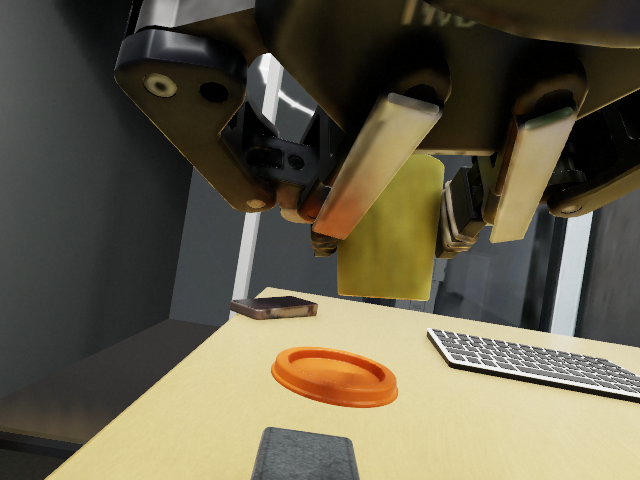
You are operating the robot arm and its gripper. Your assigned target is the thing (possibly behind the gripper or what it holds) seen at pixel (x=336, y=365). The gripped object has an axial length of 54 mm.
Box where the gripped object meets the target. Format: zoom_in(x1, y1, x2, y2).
zoom_in(160, 100, 530, 470)
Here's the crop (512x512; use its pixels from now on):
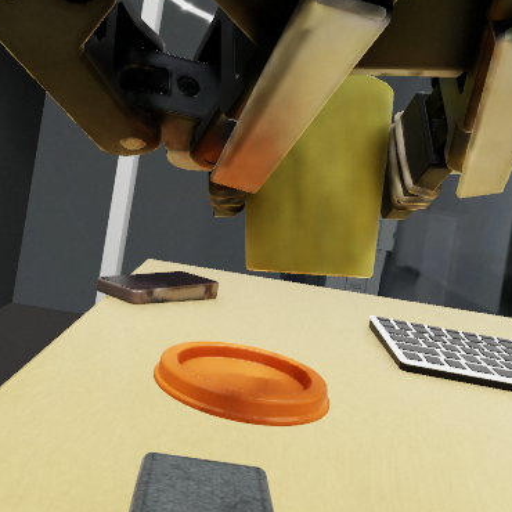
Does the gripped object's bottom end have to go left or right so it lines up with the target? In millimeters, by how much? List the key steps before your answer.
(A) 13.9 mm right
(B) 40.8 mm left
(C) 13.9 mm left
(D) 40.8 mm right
Lower end at (308, 273), target at (244, 367)
Gap along the axis ≈ 30.5 mm
Pushed straight in, it lands at (291, 377)
Its miss has a component of 47.8 px right
Scale that way ≈ 3.45 px/mm
Offset = 47.8 / 3.45 = 13.9 mm
Answer: C
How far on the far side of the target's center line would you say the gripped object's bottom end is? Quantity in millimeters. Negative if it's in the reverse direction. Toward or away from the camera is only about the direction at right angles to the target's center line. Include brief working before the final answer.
Lower end at (308, 273), target at (244, 367)
Gap along the axis ≈ 30.5 mm
Pushed straight in, it lands at (291, 377)
Its miss has a component of 0.5 px closer to the camera
Scale that way ≈ 1.05 px/mm
Offset = 0.5 / 1.05 = 0.5 mm
Answer: -0.5
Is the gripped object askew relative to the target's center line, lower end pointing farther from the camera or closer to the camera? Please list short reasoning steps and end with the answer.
If it were straight, the gripped object would be seen about 83° from end-on
It's seen about 91° from end-on
Its back end leans 91 - 83 = 8° farther from the camera, so its lower end points closer to the camera
Answer: Closer
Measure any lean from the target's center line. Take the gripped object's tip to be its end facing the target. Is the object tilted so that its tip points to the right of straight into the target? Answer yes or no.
yes
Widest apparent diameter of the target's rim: 133 px
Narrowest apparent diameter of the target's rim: 41 px
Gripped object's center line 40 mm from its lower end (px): (314, 139)
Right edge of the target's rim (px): (311, 381)
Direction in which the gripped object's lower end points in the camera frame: [-0.07, 0.99, -0.14]
